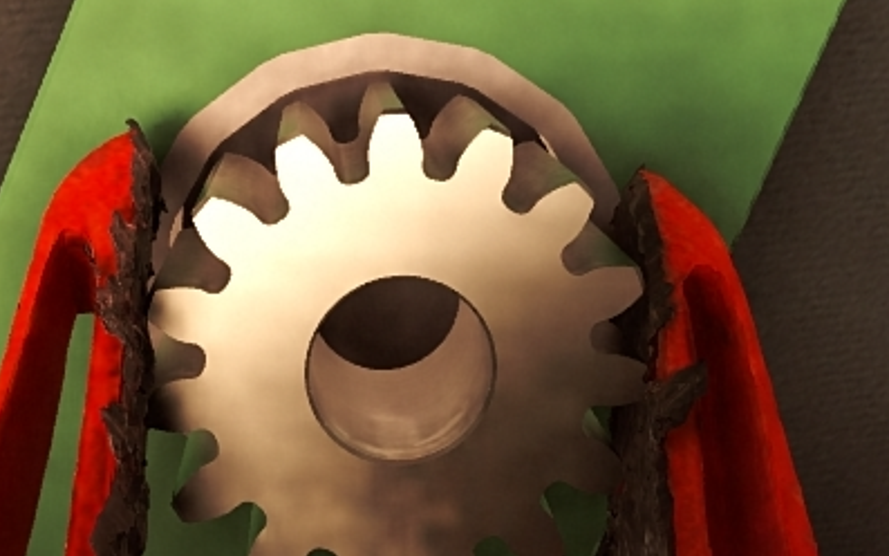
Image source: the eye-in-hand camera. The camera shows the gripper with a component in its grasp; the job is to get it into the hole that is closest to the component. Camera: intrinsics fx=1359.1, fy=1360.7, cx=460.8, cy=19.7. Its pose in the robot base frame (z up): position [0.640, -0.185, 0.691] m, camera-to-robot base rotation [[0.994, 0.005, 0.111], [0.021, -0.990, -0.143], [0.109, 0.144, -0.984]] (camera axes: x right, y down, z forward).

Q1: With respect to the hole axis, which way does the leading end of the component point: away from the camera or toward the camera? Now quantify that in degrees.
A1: 6° away
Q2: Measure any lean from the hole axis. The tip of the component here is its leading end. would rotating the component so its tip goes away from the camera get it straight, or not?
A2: no
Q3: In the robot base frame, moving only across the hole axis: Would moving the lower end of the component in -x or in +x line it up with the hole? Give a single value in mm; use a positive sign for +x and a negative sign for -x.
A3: 0.0
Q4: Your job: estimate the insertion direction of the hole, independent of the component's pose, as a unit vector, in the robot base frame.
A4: [0.00, 0.00, -1.00]
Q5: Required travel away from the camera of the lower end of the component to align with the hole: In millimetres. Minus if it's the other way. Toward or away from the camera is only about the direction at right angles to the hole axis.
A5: -0.3
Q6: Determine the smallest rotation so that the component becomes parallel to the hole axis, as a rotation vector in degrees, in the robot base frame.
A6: [6, 0, 0]
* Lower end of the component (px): (385, 294)
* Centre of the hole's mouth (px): (383, 282)
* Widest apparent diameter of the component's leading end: 428 px
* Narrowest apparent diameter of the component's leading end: 414 px
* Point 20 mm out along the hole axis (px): (396, 359)
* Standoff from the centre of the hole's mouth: 2.7 mm
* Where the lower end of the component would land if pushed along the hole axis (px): (383, 285)
